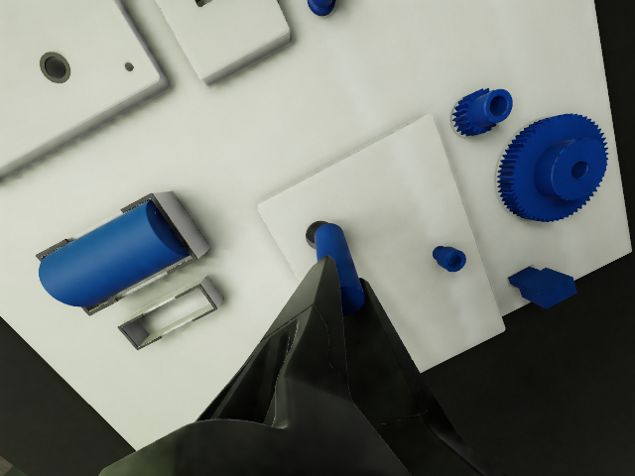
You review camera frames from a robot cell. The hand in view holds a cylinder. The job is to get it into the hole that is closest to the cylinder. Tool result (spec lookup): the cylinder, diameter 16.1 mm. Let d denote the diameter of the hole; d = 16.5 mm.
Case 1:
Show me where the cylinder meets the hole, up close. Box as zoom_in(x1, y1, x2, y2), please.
zoom_in(260, 200, 380, 320)
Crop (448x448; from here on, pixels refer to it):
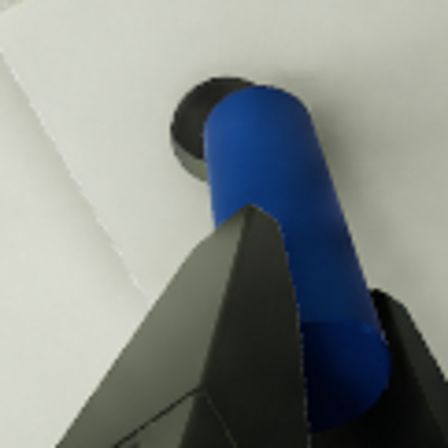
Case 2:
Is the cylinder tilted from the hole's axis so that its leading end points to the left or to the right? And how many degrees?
right, 1°
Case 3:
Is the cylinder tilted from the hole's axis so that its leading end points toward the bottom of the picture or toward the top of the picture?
up
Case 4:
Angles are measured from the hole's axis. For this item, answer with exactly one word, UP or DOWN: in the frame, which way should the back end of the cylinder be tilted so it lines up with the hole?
UP
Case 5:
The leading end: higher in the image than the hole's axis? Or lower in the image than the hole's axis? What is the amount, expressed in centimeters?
higher, 0.08 cm
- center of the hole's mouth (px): [227, 132]
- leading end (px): [258, 133]
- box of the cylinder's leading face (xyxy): [203, 84, 313, 179]
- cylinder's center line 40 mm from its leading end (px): [299, 317]
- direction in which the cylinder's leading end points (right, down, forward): [-0.07, -0.50, 0.86]
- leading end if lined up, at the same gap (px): [230, 139]
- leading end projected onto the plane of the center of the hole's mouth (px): [253, 126]
